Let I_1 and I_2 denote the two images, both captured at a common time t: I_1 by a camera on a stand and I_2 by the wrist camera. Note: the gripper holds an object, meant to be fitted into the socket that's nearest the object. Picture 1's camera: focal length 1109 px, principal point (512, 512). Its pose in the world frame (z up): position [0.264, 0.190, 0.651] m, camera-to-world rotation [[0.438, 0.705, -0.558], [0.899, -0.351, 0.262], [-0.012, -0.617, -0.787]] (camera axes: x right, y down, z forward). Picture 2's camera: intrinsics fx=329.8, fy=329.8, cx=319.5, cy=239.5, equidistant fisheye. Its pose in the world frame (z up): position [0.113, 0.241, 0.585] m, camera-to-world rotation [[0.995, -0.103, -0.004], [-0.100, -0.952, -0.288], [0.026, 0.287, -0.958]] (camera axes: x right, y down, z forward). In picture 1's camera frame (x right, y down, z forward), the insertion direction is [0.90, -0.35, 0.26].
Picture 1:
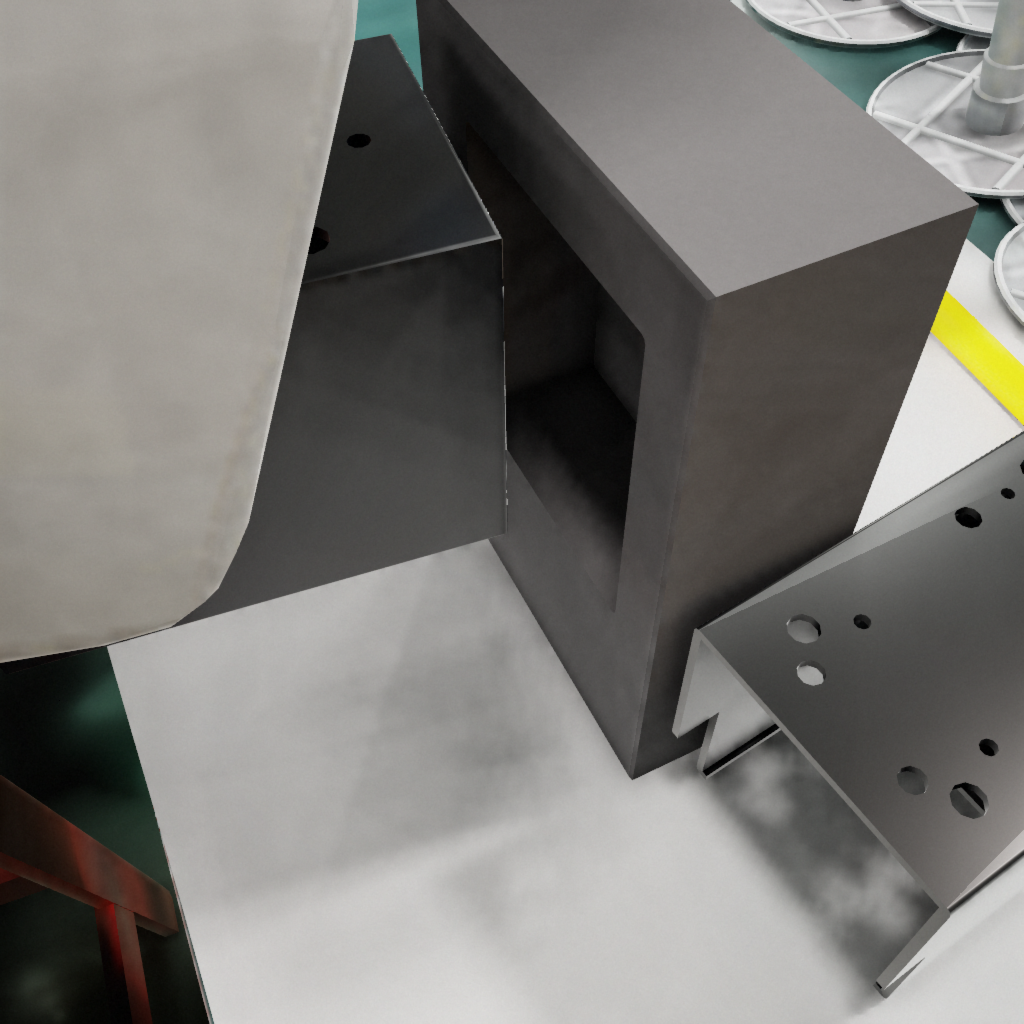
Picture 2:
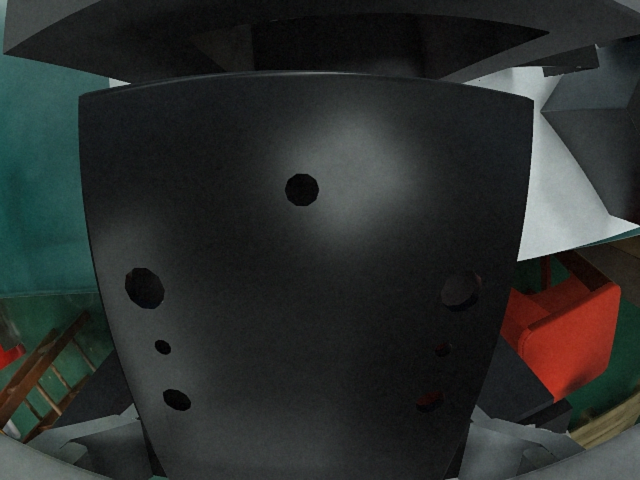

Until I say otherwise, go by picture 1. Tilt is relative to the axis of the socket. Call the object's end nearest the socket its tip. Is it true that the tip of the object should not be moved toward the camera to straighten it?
Yes
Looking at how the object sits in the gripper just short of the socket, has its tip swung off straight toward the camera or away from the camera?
Its tip has swung 5° toward the camera.
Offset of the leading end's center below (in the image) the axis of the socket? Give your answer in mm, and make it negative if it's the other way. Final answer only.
-21
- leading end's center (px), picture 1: (454, 295)
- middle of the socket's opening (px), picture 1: (544, 380)
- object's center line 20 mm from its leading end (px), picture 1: (352, 319)
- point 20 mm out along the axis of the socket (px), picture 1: (451, 414)
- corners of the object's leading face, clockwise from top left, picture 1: (392, 30), (505, 237), (509, 535), (422, 332)
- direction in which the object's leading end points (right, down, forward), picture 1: [0.94, -0.26, 0.20]
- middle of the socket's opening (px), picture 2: (357, 65)
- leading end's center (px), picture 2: (306, 105)
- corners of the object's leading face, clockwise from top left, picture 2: (74, 93), (537, 97), (399, 122), (216, 120)
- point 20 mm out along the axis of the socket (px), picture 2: (365, 136)
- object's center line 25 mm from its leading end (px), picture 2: (305, 214)
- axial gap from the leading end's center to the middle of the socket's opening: 12 mm
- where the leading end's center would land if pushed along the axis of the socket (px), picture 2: (301, 55)
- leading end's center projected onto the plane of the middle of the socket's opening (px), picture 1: (510, 277)
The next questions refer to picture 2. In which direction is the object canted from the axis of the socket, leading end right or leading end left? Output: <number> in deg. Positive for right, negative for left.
7
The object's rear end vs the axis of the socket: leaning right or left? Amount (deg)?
7 deg left
